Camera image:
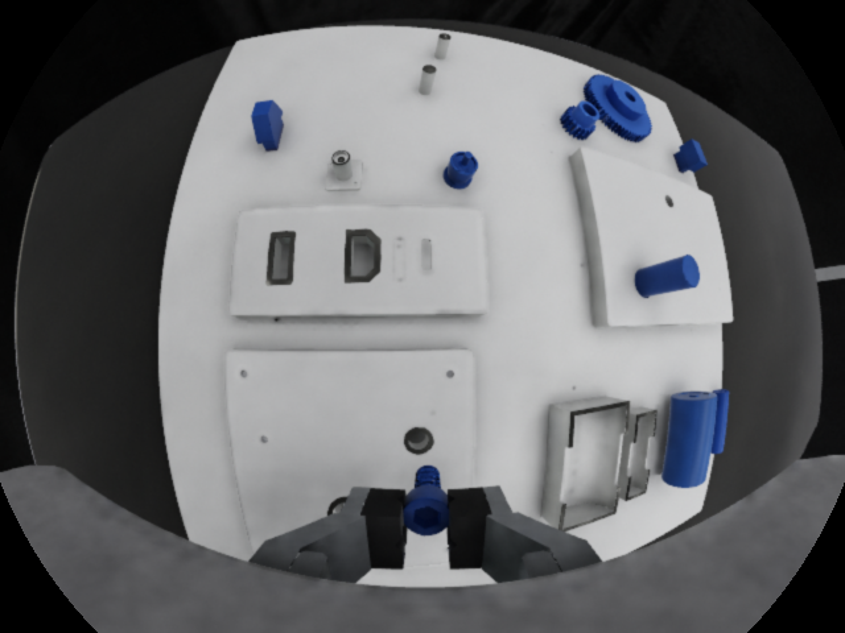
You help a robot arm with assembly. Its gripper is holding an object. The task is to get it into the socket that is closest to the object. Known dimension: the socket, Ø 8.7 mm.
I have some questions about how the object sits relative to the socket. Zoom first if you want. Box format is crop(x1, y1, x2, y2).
crop(350, 420, 490, 560)
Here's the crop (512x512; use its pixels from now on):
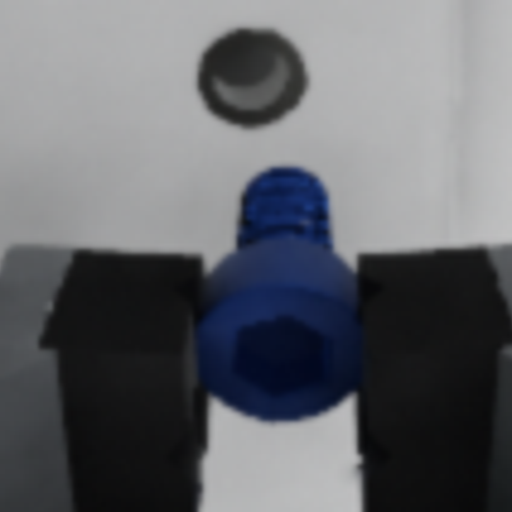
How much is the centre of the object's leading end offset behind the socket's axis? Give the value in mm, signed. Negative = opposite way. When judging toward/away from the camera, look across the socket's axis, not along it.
3.6
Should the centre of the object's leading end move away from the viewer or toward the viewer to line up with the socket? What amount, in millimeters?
Toward, 3.6 mm
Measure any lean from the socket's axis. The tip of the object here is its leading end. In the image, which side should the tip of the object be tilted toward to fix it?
Left
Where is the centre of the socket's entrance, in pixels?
(252, 78)
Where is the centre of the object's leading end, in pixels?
(284, 202)
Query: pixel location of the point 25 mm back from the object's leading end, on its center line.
(280, 332)
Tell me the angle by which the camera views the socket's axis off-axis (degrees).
19°
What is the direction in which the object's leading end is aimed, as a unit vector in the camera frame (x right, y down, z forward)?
[0.03, 0.08, 1.00]
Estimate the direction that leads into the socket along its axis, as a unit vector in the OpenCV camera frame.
[-0.13, 0.09, 0.99]
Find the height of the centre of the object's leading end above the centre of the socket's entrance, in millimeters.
28.2 mm
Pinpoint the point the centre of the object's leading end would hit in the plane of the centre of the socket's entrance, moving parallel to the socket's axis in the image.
(250, 109)
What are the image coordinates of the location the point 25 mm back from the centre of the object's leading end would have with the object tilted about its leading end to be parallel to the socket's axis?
(332, 327)
